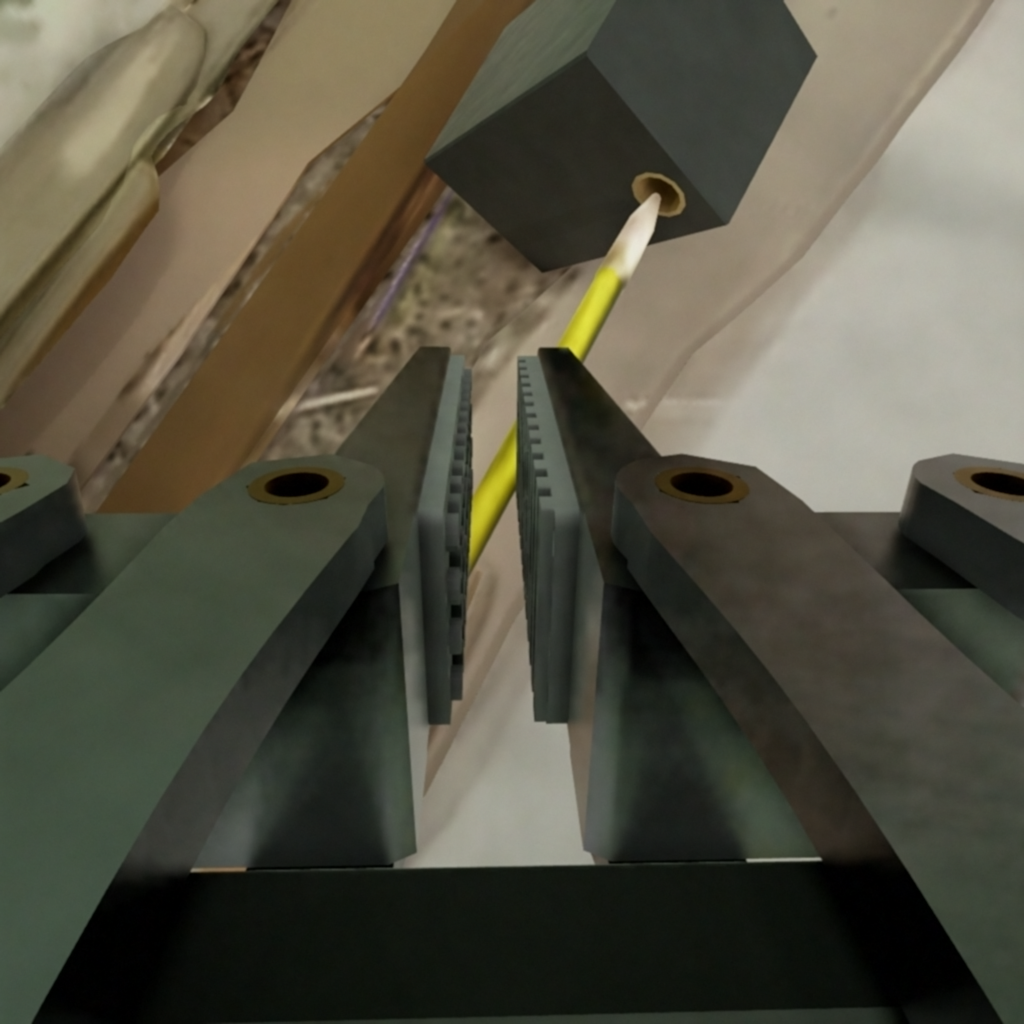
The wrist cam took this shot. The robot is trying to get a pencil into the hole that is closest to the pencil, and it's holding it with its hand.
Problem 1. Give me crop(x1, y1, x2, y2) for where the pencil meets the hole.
crop(500, 110, 750, 360)
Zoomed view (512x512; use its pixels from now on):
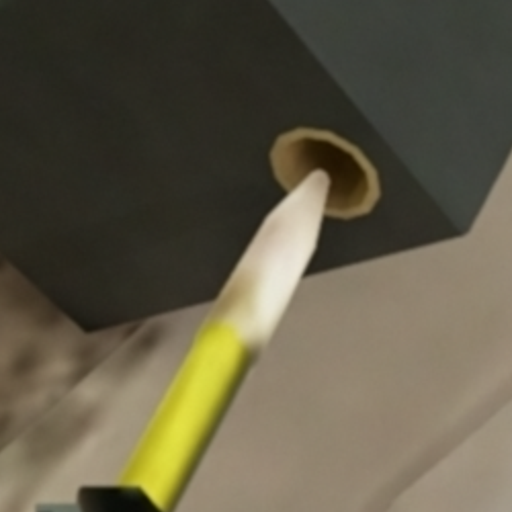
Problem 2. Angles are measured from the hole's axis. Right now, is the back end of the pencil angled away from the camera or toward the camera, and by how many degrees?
Toward the camera, 14 degrees
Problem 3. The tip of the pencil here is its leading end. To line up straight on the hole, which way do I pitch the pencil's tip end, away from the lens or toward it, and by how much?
Toward the lens, 14°
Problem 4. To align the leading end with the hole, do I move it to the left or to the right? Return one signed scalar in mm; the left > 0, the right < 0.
-0.2
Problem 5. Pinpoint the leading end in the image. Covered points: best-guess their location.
[320, 178]
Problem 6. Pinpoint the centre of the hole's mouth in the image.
[324, 174]
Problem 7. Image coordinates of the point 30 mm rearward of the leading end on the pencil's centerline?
[198, 401]
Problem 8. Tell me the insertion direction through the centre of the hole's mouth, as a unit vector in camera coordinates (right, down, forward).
[0.47, -0.87, 0.14]
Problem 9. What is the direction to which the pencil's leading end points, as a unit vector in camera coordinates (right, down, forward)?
[0.43, -0.82, 0.38]
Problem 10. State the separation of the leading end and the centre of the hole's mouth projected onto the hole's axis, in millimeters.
0.8 mm
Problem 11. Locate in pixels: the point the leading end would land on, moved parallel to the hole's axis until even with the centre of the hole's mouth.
[323, 172]
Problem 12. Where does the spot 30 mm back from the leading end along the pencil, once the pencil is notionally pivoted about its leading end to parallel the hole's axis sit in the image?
[176, 439]
